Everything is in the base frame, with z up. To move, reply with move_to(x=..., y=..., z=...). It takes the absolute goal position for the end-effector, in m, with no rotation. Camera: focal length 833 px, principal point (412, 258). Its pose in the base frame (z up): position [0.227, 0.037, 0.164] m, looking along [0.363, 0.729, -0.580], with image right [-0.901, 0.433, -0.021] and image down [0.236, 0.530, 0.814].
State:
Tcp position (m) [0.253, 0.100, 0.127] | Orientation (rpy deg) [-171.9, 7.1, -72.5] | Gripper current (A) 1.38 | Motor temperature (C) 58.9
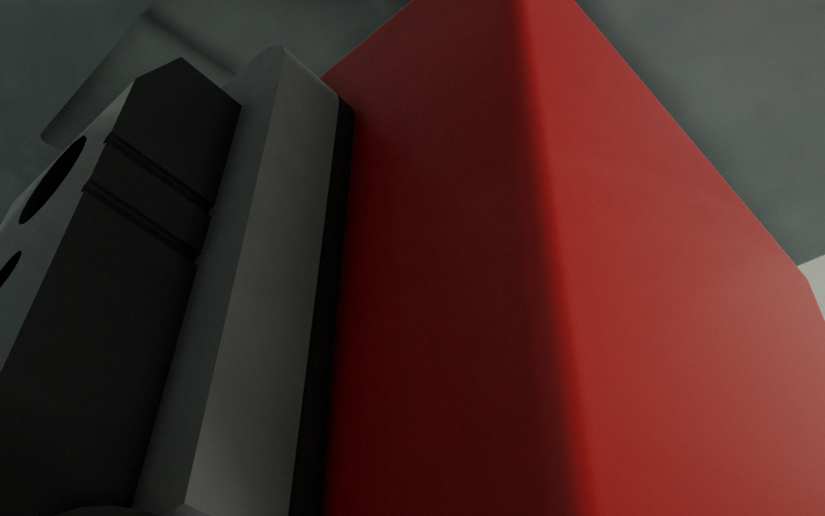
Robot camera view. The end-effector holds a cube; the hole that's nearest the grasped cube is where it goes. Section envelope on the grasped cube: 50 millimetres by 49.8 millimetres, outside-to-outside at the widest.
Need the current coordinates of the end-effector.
[0.253, 0.100, 0.127]

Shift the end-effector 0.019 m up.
move_to(x=0.253, y=0.100, z=0.146)

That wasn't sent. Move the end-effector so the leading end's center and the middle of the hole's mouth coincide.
move_to(x=0.267, y=0.097, z=0.107)
